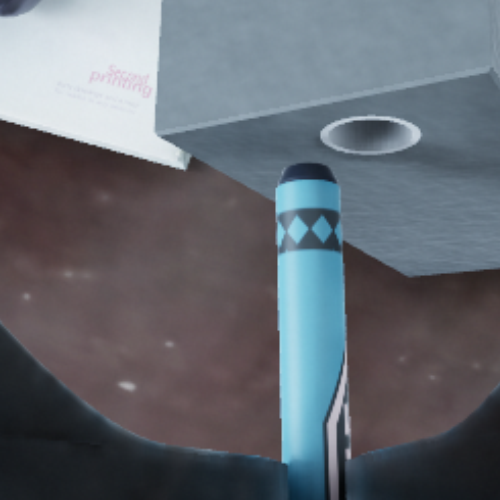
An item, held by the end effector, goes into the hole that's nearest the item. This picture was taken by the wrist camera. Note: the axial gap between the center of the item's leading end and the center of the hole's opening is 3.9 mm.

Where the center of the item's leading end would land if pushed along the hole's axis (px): [307, 136]

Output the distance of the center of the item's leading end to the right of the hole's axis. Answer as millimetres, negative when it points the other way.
-8

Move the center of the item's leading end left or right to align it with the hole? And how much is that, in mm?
8 mm right
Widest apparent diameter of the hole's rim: 85 px
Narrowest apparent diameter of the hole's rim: 32 px
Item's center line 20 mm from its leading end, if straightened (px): [305, 323]
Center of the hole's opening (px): [370, 136]

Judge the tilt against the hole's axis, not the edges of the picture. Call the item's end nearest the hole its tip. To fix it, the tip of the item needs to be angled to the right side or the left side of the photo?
It needs to be angled to the right side.

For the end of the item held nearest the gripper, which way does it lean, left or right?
right

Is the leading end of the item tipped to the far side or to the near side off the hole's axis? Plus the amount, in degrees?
2° to the near side
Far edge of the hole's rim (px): [368, 151]
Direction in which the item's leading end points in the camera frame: [-0.04, -0.98, 0.21]
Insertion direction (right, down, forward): [0.00, -0.97, 0.24]
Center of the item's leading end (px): [307, 166]
